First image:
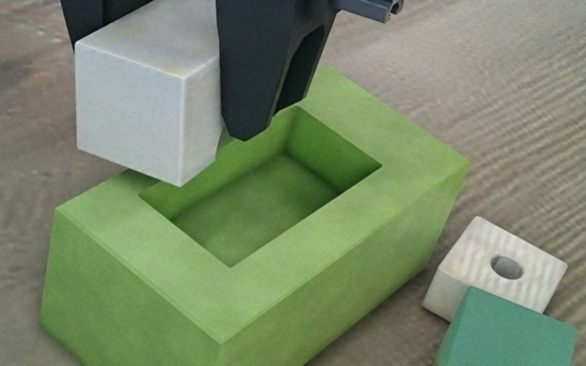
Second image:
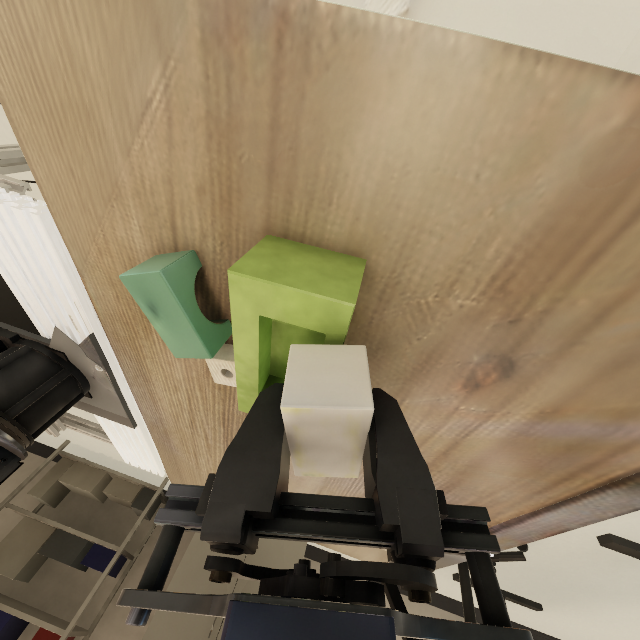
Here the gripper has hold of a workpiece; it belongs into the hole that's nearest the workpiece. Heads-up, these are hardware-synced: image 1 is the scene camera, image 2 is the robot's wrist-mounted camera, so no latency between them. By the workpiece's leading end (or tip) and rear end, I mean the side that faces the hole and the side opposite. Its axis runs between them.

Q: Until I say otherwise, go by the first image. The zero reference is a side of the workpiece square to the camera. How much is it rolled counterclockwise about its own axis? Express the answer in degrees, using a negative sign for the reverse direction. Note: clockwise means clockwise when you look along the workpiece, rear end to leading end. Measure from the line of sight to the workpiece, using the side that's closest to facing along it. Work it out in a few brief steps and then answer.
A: Across its leading end, its midline runs from (148, 102) to (248, 137)
Square to the camera, that would run from (138, 116) to (256, 122)
So it's rolled about 32° clockwise
=> -32

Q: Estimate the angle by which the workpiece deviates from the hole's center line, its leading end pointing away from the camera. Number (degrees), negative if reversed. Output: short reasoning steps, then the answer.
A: Leading end at (197, 119)
20 mm back along its center line: (200, 48)
If it were straight, that would be at (211, 57)
The difference has a component of 6.7 px farther from the camera
At about 2.32 px/mm, that's 6.7 / 2.32 = 2.9 mm
Its rear end leans asin(2.9 / 20) = 8° that way, so its leading end points closer to the camera
=> -8

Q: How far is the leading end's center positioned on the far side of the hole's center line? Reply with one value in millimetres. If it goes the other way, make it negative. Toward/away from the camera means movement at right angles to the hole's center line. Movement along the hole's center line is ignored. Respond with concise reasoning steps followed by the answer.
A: The first image: leading end at (197, 119), hole at (266, 179)
The second image: leading end at (327, 388), hole at (286, 370)
Let g be the gap along the axis, d the offset away from the first image's camera, and s the offset to the right in the first image
s ≈ -20.8 mm
In the first image it looks 9.9 mm out along the axis: 0.77 g + 0.64 d + 0.03 s = 9.9
In the second image it looks 21.2 mm across the axis (right is positive): 0.7 d - 0.71 s = 21.2
Solving: g = 6.0 mm, d = 9.2 mm
=> 9.2

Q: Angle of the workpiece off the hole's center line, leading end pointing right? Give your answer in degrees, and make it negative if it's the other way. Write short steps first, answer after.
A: Leading end at (197, 119)
20 mm back along its center line: (200, 48)
If it were straight, that would be at (211, 57)
The difference has a component of 13.2 px left
At about 4.07 px/mm, that's 13.2 / 4.07 = 3.2 mm
Its rear end leans asin(3.2 / 20) = 9° that way, so its leading end points right
=> 9

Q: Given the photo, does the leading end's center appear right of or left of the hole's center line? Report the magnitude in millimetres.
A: Left, 20.8 mm

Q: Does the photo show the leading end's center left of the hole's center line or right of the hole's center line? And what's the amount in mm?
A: Left, 20.8 mm

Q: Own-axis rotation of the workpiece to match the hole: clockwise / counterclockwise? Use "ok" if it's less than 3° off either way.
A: Clockwise

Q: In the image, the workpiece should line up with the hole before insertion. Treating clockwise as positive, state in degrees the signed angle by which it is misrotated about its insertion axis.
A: -9°
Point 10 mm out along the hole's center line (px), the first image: (274, 150)
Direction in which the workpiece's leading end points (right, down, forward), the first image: [-0.08, 0.85, 0.52]
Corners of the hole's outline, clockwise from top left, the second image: (258, 314), (326, 334), (308, 412), (258, 396)
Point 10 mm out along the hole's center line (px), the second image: (279, 385)
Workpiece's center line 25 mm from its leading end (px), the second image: (326, 440)
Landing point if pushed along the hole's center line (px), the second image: (330, 378)
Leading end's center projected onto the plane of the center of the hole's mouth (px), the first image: (193, 137)
